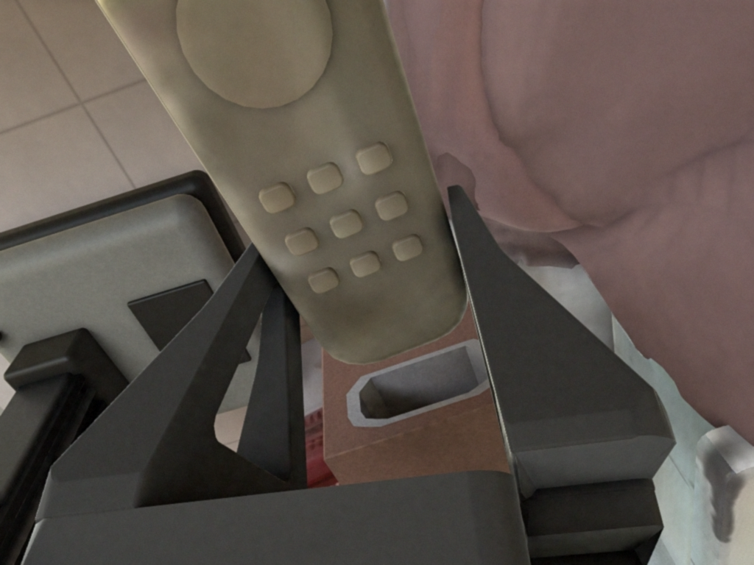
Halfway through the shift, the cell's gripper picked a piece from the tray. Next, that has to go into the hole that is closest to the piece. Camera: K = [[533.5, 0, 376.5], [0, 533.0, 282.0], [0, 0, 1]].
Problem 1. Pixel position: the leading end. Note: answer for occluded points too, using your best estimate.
(404, 338)
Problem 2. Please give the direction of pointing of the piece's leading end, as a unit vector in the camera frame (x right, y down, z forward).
[0.33, 0.71, 0.62]
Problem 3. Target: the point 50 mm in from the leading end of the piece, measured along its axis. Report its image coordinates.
(339, 197)
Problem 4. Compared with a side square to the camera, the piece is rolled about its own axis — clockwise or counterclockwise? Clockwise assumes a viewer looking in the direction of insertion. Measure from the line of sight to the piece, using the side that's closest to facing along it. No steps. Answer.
clockwise
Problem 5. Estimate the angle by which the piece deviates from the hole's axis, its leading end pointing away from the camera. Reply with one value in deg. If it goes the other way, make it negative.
4.7
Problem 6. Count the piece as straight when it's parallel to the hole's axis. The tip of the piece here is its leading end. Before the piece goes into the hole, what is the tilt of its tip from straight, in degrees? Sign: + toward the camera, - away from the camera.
-4.7°
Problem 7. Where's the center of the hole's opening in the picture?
(422, 382)
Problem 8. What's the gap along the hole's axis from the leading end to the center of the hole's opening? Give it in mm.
30.2 mm
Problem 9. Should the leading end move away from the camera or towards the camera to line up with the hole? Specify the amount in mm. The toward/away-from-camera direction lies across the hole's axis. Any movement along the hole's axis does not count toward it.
away, 11.1 mm
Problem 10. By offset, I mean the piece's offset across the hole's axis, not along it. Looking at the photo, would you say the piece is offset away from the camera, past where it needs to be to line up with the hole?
No
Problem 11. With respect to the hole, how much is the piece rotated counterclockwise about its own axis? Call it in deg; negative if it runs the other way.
2.1
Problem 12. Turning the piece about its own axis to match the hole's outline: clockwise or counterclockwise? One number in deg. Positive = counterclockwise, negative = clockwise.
-2.1
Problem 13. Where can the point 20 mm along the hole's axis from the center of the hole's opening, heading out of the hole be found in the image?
(403, 341)
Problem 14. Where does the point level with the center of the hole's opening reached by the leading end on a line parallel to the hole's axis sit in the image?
(434, 405)
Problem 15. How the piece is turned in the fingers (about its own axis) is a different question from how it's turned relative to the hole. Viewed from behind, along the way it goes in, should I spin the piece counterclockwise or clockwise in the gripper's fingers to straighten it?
clockwise
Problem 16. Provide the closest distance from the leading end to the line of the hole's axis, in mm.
11.2 mm
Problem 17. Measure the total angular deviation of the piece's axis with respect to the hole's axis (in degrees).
4.7°
